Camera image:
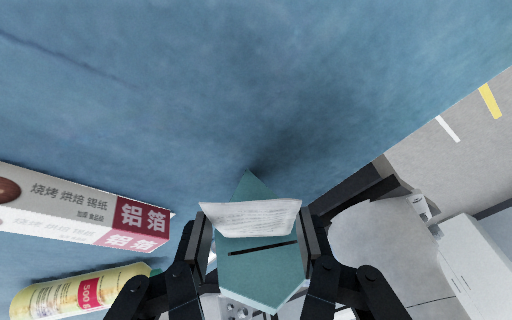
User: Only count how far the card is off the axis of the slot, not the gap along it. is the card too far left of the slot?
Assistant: yes
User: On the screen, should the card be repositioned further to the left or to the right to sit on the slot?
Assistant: It should be repositioned further to the right.
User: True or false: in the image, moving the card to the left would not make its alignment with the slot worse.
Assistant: False
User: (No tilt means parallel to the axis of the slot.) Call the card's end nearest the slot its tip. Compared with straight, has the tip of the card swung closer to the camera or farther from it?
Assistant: farther
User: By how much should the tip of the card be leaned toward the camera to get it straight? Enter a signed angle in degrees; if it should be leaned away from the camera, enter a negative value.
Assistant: 12°
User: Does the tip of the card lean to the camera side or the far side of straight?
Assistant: It leans to the far side, by 12°.
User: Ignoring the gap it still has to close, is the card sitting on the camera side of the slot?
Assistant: No
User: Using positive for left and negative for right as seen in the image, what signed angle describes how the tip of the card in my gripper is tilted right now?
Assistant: -2°
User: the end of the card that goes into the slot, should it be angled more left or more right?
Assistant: left
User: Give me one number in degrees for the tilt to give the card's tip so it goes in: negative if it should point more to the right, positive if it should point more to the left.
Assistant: +2°
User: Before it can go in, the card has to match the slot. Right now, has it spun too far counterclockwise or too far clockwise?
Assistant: clockwise
